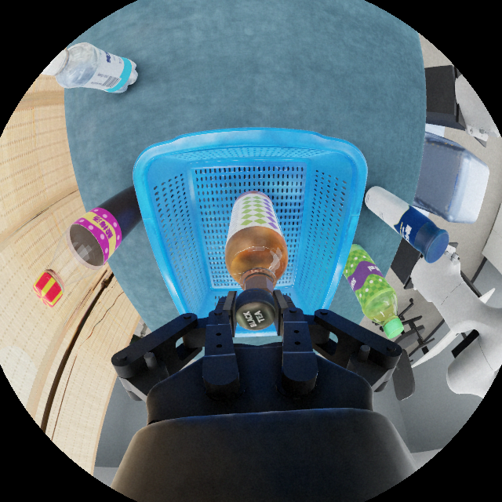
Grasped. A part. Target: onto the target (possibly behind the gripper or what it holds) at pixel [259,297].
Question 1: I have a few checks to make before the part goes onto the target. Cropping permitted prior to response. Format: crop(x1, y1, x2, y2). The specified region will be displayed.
crop(190, 250, 290, 350)
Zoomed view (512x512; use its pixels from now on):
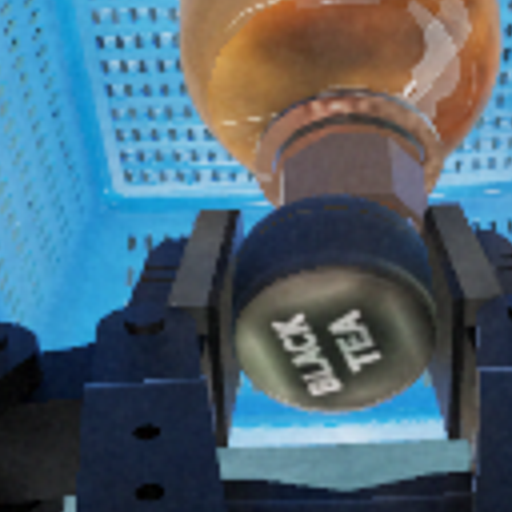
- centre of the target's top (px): (353, 244)
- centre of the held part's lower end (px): (332, 274)
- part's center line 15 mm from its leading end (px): (334, 341)
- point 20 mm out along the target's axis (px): (360, 349)
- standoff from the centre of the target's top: 5.8 mm
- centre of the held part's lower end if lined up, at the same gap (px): (355, 273)
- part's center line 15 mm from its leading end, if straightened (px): (335, 355)
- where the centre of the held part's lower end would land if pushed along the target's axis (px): (330, 246)
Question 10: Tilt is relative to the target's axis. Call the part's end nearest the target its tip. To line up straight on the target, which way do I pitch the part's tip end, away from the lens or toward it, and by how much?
Toward the lens, 12°
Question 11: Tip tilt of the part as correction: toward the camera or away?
As correction, the tip should be tilted 12° toward the camera.
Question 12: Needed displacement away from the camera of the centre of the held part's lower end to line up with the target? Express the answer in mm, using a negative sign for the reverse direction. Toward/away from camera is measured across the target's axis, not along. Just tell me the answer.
-0.1
